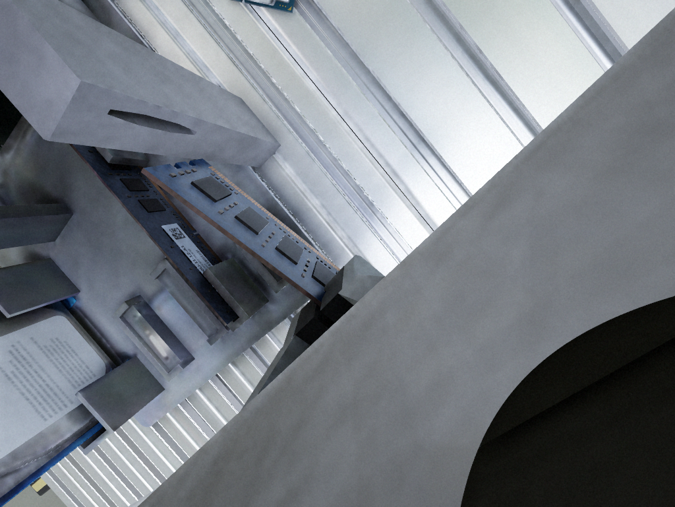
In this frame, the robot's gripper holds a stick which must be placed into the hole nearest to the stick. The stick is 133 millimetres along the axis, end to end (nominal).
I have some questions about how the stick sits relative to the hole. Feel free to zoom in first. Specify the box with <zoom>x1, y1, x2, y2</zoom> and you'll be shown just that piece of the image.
<zoom>70, 40, 410, 380</zoom>
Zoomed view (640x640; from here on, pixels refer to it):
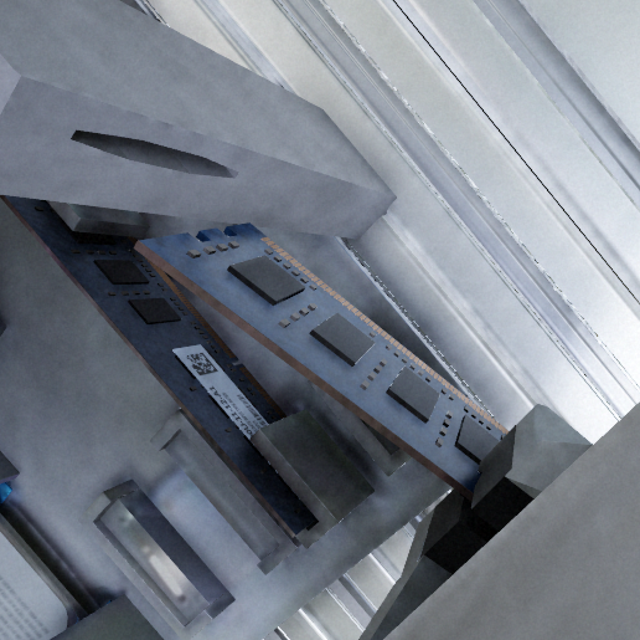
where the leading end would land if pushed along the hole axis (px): (150, 174)
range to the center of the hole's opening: 10.7 cm
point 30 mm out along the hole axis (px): (293, 303)
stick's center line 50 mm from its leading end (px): (445, 424)

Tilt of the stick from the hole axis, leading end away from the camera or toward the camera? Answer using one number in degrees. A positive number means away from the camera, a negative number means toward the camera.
-9

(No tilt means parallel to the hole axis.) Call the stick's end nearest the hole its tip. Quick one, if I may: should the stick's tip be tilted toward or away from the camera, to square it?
Away
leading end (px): (201, 233)
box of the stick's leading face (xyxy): [133, 222, 249, 248]
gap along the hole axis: 12.1 mm
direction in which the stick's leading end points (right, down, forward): [-0.76, -0.62, -0.21]
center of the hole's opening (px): (169, 158)

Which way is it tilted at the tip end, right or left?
left

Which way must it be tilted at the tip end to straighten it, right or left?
right
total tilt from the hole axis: 15°
